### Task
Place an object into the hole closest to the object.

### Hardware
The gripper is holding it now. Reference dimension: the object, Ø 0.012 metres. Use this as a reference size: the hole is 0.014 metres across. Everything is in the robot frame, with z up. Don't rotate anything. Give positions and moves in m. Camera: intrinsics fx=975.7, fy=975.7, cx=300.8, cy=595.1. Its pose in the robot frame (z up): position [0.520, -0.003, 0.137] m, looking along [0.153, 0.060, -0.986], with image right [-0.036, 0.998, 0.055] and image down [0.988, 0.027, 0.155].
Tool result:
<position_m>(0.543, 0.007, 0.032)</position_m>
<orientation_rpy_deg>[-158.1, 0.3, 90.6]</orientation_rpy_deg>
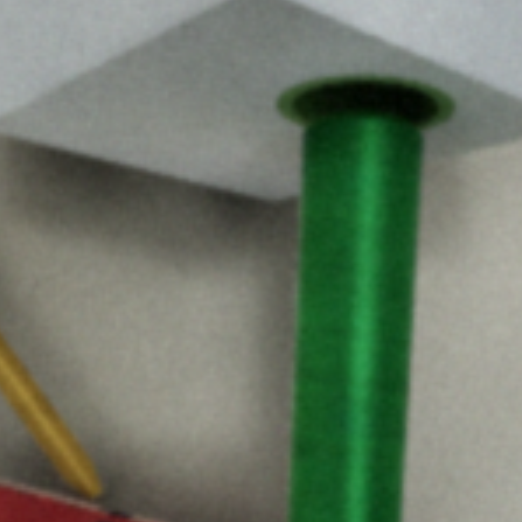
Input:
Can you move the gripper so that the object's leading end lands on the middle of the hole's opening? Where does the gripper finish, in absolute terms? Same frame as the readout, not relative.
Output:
(0.542, 0.007, 0.035)

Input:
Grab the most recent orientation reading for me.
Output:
[-158.1, 0.3, 90.6]
